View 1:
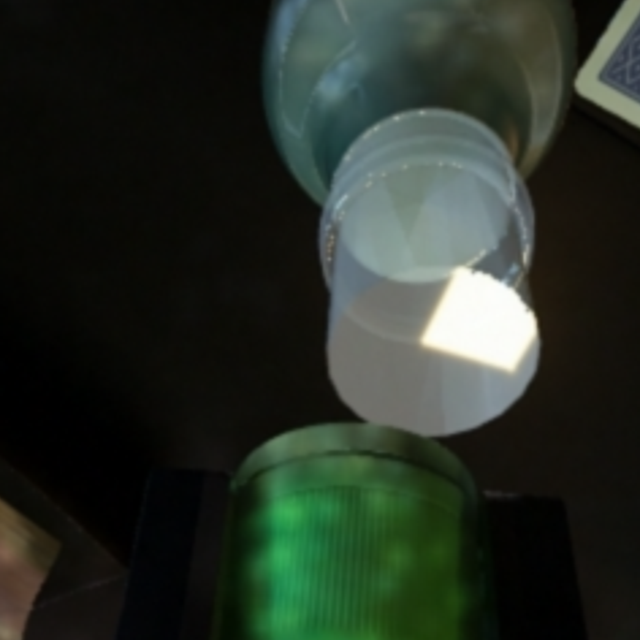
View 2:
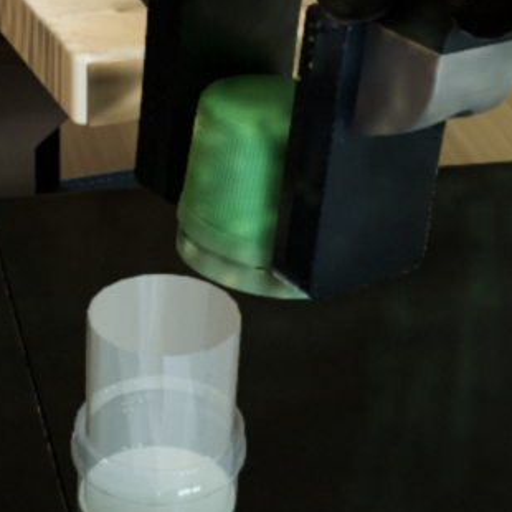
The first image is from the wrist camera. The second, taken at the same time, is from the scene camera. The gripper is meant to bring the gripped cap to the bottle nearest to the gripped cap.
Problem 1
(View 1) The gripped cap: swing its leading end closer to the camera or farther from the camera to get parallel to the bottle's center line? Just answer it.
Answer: Farther

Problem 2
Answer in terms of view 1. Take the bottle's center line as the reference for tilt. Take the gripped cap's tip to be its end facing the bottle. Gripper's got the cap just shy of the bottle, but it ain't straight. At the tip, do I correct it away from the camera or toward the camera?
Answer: Away

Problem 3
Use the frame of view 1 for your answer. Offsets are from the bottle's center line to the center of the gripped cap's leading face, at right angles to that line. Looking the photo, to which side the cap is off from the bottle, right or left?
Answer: Left

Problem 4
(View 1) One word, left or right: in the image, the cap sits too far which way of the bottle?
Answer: left

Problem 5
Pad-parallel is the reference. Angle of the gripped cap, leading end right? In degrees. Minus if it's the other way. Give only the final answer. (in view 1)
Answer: 0

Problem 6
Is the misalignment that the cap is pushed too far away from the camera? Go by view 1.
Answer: Yes
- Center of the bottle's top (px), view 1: (432, 360)
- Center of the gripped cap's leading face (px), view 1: (353, 498)
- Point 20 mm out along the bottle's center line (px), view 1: (442, 510)
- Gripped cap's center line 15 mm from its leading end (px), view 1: (348, 629)
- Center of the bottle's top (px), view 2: (164, 312)
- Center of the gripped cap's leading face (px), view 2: (266, 257)
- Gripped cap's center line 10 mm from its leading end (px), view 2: (278, 191)
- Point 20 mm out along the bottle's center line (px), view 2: (169, 185)
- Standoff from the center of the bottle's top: 8 mm
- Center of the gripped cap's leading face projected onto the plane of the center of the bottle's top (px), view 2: (262, 307)
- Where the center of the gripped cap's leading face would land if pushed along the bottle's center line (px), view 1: (355, 443)
